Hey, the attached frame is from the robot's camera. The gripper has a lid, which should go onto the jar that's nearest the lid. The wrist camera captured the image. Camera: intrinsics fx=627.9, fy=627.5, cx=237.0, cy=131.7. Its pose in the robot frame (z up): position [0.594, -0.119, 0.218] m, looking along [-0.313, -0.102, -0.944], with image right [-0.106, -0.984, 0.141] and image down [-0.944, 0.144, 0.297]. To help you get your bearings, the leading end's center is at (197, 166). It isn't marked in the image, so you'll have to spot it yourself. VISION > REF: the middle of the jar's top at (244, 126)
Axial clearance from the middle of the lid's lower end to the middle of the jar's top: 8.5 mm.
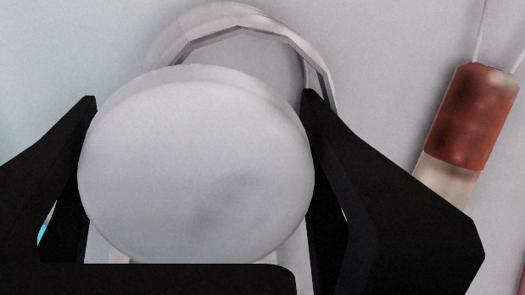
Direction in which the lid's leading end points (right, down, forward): [-0.03, -0.53, 0.85]
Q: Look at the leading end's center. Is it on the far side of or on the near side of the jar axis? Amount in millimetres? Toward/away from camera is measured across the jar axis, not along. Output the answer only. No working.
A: 3.1 mm to the far side
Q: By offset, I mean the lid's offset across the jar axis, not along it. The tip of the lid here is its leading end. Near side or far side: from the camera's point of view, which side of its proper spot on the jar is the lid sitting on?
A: Far side
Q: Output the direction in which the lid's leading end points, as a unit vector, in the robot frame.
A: [0.23, -0.13, -0.96]
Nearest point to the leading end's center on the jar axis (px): (249, 135)
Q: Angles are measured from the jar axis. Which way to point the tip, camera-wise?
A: Away from the camera.
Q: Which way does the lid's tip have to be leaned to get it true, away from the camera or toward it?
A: Away
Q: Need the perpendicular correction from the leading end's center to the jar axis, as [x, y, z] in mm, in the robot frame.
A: [6.5, -14.8, 0.0]
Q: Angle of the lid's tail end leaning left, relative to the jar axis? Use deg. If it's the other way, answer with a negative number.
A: 10
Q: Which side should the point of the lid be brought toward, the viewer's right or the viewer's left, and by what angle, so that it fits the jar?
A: The viewer's left, 10°
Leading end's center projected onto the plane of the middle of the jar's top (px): (195, 155)
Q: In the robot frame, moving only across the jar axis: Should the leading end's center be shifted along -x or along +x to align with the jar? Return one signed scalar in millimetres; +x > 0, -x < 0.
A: 6.5
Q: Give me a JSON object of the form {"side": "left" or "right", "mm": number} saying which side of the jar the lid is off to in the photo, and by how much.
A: {"side": "left", "mm": 15.9}
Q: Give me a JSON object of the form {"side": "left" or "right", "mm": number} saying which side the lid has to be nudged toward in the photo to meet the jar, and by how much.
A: {"side": "right", "mm": 15.9}
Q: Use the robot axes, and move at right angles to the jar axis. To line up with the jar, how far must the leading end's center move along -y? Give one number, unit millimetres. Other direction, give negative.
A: 14.8
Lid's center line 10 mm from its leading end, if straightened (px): (200, 179)
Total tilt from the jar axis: 15°
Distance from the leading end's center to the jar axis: 16.2 mm
